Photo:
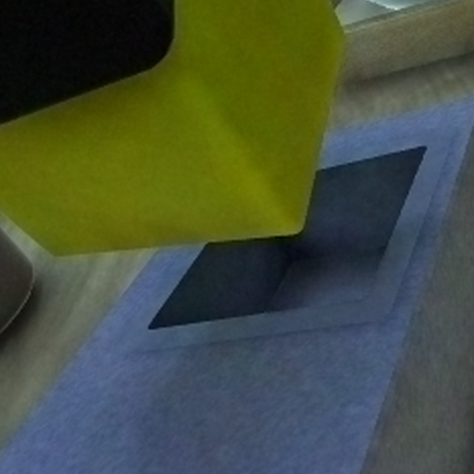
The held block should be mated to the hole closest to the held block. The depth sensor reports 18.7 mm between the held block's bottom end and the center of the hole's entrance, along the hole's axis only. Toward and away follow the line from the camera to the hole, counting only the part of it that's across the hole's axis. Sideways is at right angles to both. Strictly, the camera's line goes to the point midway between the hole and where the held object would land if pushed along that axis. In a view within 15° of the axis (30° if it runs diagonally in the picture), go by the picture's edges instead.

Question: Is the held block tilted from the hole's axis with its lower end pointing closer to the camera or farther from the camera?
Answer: Farther

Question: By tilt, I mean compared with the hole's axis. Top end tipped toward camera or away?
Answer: toward

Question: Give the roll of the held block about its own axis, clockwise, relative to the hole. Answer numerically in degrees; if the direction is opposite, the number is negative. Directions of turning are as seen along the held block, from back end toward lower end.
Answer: -2

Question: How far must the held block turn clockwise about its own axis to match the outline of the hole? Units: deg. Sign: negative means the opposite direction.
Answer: 2

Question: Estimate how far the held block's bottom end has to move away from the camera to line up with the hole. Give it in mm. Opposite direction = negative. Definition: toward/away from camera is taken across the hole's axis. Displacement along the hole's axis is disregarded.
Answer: 3.9

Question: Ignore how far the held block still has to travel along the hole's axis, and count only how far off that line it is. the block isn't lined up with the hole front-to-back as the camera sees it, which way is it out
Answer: forward, toward the camera
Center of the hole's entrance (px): [295, 231]
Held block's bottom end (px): [206, 138]
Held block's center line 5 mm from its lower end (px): [184, 108]
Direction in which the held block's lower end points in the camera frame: [0.27, 0.59, 0.76]
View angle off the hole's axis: 63°
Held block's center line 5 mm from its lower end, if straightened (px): [183, 102]
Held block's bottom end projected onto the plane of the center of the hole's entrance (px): [279, 256]
